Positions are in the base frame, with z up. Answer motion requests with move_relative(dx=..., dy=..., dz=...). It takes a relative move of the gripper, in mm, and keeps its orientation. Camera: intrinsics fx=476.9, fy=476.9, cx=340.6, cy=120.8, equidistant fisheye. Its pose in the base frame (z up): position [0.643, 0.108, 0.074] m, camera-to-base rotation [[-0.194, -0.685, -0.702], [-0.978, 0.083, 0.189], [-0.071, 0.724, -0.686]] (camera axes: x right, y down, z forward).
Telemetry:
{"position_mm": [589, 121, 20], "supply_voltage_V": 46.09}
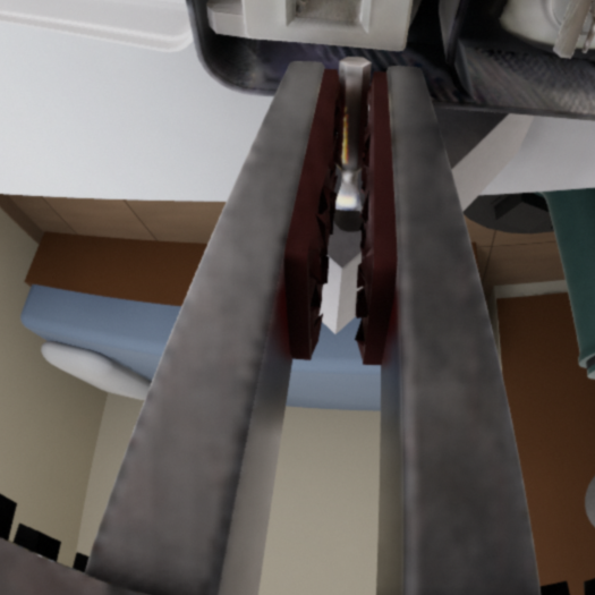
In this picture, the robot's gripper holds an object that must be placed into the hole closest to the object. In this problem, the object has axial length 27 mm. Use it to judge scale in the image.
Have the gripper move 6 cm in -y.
move_relative(dx=0, dy=-60, dz=0)

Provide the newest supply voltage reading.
46.09 V
